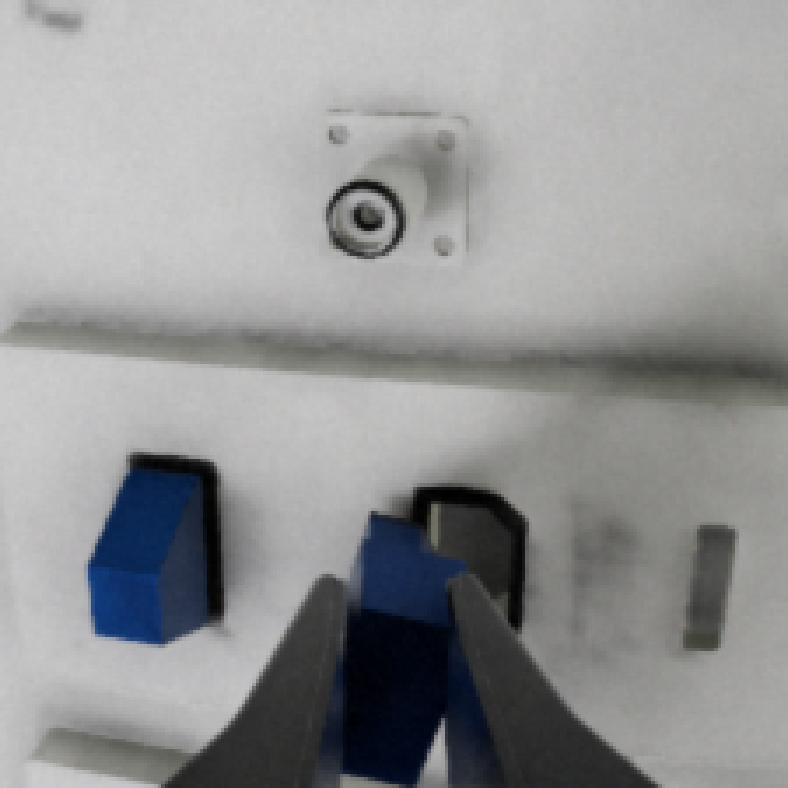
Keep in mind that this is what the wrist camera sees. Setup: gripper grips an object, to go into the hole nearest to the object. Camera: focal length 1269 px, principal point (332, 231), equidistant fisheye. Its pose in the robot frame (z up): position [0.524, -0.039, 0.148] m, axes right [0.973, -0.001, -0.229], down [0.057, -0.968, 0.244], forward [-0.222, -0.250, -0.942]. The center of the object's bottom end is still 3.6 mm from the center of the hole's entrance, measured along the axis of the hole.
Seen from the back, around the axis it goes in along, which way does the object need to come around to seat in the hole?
Counterclockwise

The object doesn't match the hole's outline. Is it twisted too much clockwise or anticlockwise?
clockwise

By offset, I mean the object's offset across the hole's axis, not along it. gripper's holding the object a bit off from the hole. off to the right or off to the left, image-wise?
to the left

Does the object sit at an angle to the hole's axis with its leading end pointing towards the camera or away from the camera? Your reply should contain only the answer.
away

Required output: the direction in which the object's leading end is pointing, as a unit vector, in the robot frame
[-0.20, -0.01, -0.98]

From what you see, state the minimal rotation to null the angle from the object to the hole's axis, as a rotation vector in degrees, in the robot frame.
[1, -12, 0]

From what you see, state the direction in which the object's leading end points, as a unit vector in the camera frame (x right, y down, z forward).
[0.03, -0.24, 0.97]

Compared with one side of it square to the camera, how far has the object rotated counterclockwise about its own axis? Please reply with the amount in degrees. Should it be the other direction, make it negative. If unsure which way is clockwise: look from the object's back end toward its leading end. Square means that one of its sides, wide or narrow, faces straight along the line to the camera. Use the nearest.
-17.2

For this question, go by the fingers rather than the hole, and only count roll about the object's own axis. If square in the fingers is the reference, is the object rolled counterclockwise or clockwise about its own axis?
clockwise

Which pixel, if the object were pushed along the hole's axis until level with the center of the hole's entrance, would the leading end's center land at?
(392, 568)

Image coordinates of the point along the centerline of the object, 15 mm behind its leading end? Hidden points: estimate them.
(388, 651)

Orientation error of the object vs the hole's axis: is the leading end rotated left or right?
left

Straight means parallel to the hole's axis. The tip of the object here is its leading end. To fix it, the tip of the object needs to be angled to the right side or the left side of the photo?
It needs to be angled to the right side.

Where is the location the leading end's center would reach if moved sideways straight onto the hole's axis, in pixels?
(464, 589)

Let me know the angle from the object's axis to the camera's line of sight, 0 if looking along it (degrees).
29.8

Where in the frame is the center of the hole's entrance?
(468, 574)

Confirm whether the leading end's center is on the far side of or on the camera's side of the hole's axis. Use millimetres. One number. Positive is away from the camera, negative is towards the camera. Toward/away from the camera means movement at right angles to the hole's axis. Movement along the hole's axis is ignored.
2.4

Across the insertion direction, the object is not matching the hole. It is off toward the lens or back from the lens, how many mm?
Back from the lens, 2.4 mm.
